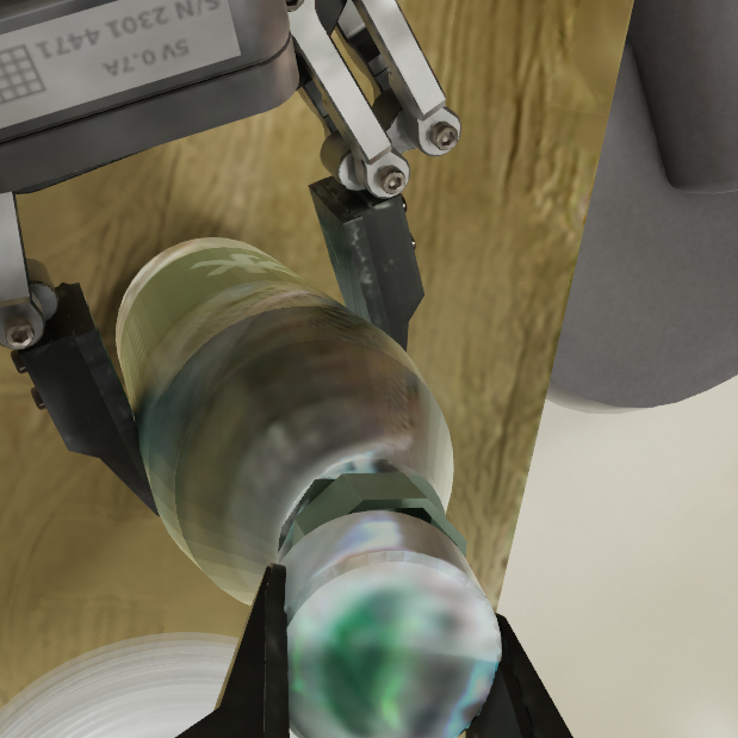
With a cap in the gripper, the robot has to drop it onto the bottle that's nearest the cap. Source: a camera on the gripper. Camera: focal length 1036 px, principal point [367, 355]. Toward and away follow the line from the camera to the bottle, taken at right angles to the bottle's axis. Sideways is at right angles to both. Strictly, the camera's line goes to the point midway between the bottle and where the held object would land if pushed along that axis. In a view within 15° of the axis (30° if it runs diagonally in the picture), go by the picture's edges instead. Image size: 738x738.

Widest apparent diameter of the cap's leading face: 216 px
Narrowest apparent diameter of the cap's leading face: 195 px
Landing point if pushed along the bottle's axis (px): [360, 593]
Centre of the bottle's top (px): [388, 576]
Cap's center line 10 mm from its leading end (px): [382, 648]
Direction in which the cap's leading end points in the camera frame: [-0.15, -0.25, 0.96]
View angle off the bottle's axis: 32°
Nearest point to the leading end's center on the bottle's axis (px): [400, 593]

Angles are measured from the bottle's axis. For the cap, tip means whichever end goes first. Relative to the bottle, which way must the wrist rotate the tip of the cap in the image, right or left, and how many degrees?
Left, 7 degrees

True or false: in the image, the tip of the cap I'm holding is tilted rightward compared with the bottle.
True
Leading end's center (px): [371, 611]
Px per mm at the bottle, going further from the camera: 6.0
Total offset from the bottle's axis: 5 mm
